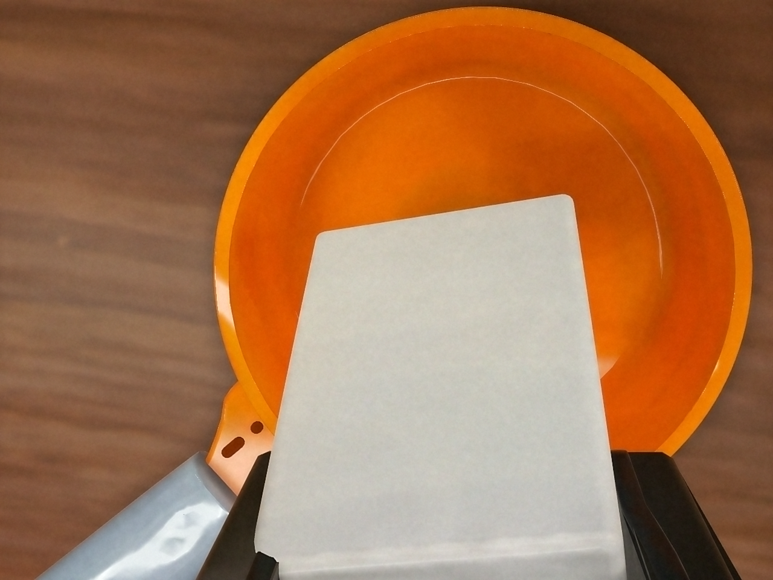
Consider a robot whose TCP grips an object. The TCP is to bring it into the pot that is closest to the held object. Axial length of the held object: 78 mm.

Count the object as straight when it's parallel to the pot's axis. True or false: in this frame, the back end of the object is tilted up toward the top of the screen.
False

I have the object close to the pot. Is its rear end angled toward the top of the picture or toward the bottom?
Bottom

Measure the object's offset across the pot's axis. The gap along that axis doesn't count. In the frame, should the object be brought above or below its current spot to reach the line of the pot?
Above

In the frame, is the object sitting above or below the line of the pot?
Below

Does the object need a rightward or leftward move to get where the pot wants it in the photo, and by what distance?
Rightward, 2.0 mm

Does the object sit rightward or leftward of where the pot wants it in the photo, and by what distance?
Leftward, 2.0 mm

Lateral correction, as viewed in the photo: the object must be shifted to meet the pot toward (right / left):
Right
